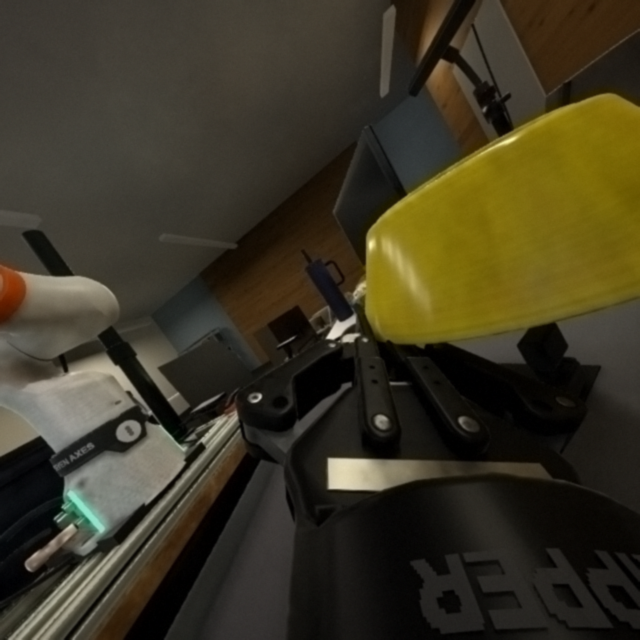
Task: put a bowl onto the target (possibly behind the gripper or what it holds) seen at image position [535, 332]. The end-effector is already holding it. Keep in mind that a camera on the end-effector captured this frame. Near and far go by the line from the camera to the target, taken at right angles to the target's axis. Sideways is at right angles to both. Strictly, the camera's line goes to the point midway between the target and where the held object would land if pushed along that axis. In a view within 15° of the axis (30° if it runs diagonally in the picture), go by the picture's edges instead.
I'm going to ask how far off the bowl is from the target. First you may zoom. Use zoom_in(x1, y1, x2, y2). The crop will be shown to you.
zoom_in(270, 100, 640, 470)
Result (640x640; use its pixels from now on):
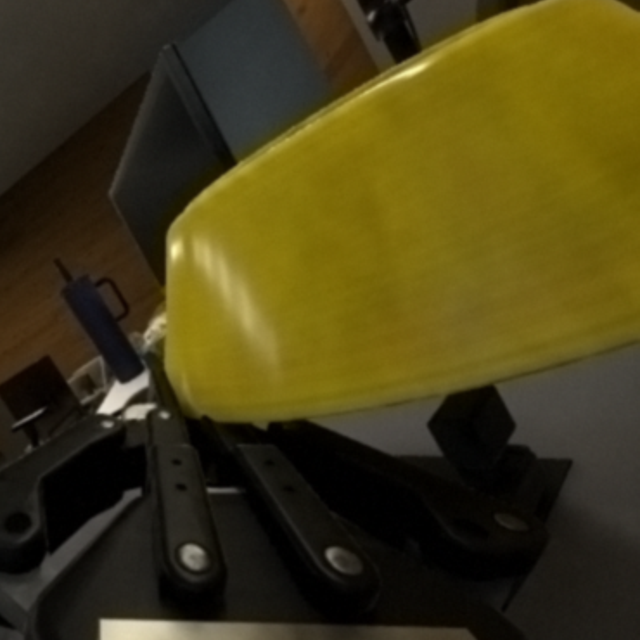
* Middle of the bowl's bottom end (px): (385, 308)
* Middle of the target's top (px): (458, 402)
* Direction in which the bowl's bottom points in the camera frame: [0.43, 0.89, 0.12]
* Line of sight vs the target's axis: 61.9°
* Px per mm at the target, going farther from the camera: 1.2
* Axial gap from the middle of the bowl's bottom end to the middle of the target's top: 54.7 mm
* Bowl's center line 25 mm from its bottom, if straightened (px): (352, 250)
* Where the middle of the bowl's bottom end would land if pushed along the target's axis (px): (452, 428)
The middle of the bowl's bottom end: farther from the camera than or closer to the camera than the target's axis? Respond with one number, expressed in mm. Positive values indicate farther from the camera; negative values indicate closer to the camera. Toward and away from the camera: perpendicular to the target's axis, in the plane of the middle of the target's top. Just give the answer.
-18.2
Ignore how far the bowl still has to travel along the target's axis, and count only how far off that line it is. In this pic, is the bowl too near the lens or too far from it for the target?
Too near
